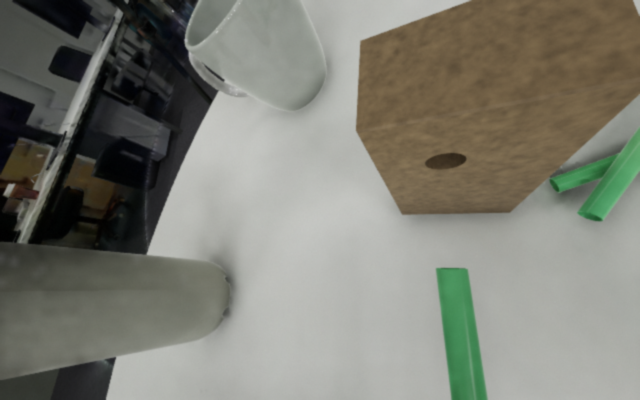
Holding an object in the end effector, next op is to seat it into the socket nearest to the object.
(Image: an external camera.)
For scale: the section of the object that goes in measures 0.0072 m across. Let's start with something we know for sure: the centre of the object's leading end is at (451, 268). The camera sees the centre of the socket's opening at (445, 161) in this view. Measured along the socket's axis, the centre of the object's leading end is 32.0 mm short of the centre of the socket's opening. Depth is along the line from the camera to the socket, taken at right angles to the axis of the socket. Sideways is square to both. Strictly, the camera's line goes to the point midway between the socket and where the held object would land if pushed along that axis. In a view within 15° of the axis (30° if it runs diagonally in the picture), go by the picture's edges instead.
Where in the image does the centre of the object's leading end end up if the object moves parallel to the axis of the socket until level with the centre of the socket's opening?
(443, 155)
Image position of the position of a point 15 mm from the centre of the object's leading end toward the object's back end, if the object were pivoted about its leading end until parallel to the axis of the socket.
(455, 334)
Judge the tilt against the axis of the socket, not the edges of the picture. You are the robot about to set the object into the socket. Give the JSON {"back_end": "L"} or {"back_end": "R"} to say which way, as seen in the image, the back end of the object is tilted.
{"back_end": "R"}
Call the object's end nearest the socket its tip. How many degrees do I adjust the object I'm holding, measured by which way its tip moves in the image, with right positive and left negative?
3°
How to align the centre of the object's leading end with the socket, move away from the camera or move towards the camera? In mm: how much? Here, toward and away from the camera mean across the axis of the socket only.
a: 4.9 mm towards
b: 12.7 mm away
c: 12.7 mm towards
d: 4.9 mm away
d
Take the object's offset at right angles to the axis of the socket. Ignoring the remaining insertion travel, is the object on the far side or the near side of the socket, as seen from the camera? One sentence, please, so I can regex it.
It is on the near side.
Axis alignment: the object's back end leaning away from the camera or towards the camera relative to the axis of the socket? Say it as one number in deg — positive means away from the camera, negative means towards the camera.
4
